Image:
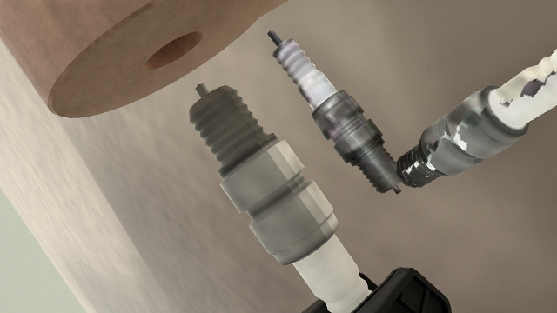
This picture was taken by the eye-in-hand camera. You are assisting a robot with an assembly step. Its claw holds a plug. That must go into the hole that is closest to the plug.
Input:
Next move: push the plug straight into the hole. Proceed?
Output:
No. Tilt the plug's rear end 2° left and 5° farther from the camera, pivoting on its leading end. Then push it straight in.
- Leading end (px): (198, 84)
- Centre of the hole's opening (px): (174, 51)
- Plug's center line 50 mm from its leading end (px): (322, 259)
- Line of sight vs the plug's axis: 75°
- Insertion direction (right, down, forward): [-0.54, -0.84, -0.08]
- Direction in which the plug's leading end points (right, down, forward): [-0.58, -0.82, 0.00]
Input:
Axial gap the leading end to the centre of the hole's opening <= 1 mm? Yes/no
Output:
No
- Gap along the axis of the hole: 9 mm
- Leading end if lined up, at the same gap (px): (196, 85)
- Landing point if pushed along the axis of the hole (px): (175, 50)
